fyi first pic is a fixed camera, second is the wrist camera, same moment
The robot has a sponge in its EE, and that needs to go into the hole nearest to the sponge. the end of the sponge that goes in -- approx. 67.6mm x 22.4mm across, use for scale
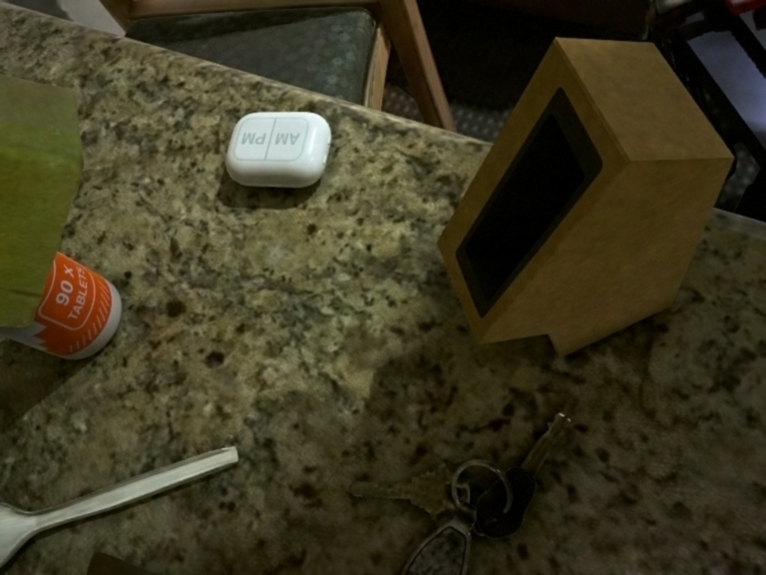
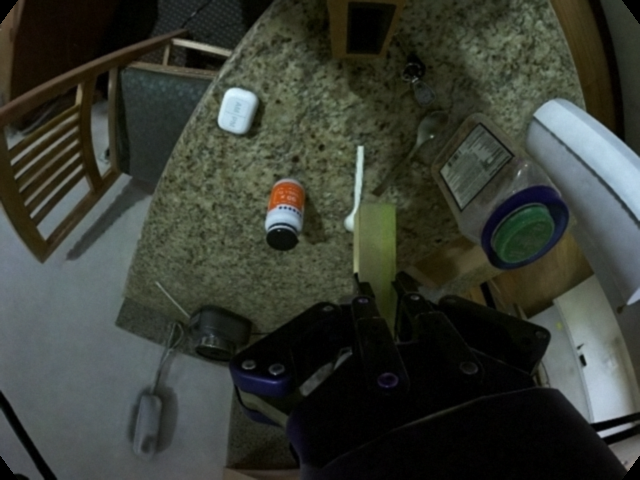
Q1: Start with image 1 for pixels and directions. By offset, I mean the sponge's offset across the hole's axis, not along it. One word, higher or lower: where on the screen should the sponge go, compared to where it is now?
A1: lower
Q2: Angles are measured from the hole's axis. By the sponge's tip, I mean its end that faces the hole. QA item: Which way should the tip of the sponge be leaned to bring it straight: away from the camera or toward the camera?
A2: The tip should be leaned 13.3° toward the camera.
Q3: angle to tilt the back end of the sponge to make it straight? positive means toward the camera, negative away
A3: -13.3°
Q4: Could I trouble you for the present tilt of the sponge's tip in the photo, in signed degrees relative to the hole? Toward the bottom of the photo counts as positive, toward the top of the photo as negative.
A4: +8.8°
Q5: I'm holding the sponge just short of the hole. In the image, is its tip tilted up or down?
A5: Down
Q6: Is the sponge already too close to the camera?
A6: Yes
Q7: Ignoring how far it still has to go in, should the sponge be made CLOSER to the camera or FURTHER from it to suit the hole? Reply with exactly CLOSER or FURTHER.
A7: FURTHER
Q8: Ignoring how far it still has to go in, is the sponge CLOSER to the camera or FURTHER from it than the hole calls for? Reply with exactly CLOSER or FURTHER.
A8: CLOSER
